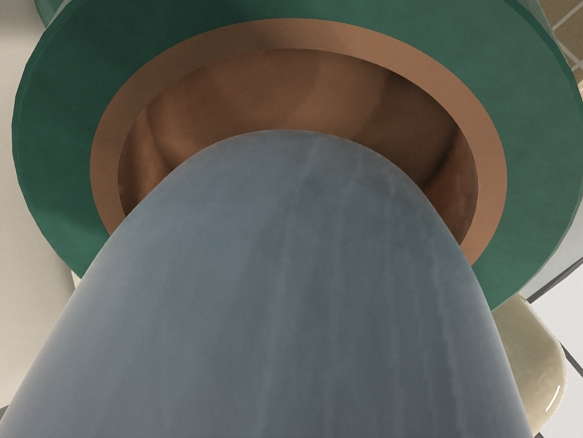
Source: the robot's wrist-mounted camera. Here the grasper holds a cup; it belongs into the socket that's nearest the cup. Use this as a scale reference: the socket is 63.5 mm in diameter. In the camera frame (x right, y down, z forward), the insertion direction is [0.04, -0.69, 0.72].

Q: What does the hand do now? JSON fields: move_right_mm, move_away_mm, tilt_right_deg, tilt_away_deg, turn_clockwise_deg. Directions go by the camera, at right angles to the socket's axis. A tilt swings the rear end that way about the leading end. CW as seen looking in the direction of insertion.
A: {"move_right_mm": 0.1, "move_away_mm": -0.9, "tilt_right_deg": 2, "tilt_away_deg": -3, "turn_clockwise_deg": 0}
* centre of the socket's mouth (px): (296, 206)
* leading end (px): (294, 231)
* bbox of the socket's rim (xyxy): [117, 48, 477, 316]
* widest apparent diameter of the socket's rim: 360 px
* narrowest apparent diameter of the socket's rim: 266 px
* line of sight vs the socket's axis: 43 degrees
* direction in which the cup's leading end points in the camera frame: [0.07, -0.72, 0.68]
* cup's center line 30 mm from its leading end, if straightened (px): (284, 382)
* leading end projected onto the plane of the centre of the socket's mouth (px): (295, 210)
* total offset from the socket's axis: 0.0010 m
